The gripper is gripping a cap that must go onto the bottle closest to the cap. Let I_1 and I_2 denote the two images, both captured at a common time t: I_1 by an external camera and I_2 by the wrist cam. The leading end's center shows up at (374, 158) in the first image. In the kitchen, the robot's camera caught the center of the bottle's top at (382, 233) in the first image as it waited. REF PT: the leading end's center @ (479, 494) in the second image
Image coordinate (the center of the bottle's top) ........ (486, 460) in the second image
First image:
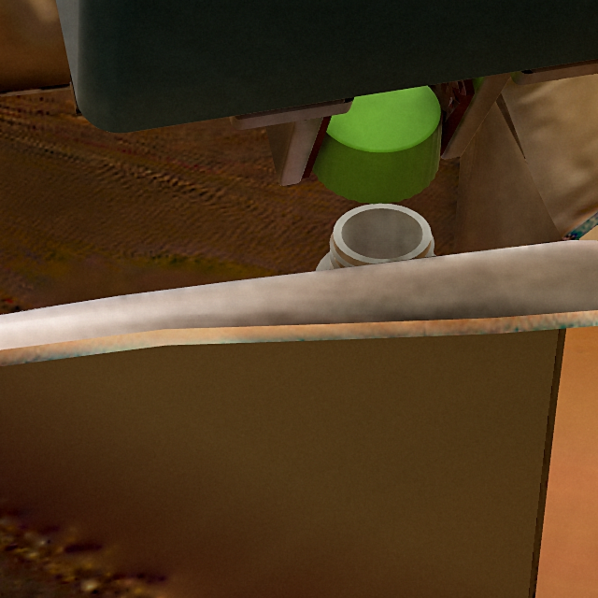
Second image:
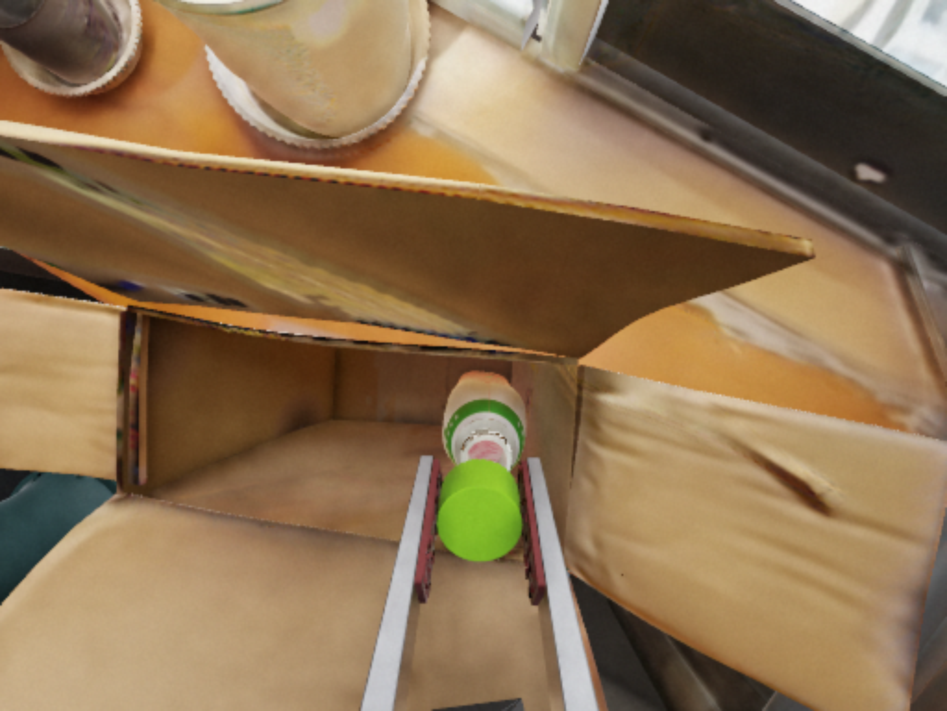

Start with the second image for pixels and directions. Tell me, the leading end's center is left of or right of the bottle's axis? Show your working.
Leading end at (479, 494), bottle at (486, 460)
Gap along the axis ≈ 26.4 mm
Pushed straight on, it lands at (479, 467)
Its miss has a component of 7.0 px left
Scale that way ≈ 2.01 px/mm
Offset = 7.0 / 2.01 = 3.5 mm
=> Left
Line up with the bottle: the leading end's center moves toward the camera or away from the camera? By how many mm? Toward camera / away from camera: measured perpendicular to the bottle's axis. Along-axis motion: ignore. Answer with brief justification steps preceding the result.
The second image: leading end at (479, 494), bottle at (486, 460)
The first image: leading end at (374, 158), bottle at (382, 233)
Let g be the gap along the axis, d the offset away from the second image's camera, and s the offset to the right in the second image
s ≈ -3.5 mm
In the second image it looks 12.7 mm out along the axis: 0.37 g + 0.93 d + 0.03 s = 12.7
In the first image it looks 18.2 mm out along the axis: 0.78 g - 0.58 d + 0.21 s = 18.2
Solving: g = 26.6 mm, d = 3.2 mm
=> Toward, 3.2 mm
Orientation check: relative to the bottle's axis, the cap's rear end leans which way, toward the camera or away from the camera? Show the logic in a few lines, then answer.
Leading end at (479, 494)
10 mm back along its center line: (479, 512)
If it were straight, that would be at (479, 508)
The difference has a component of 3.8 px away from the camera
At about 2.68 px/mm, that's 3.8 / 2.68 = 1.4 mm
Its rear end leans asin(1.4 / 10) = 8° that way, so its leading end points toward the camera
=> Away
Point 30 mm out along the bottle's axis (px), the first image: (384, 136)
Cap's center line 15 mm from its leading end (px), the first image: (377, 112)
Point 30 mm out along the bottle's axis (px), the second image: (488, 491)
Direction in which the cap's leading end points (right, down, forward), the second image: [0.02, -0.17, 0.99]
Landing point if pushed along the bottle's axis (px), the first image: (373, 243)
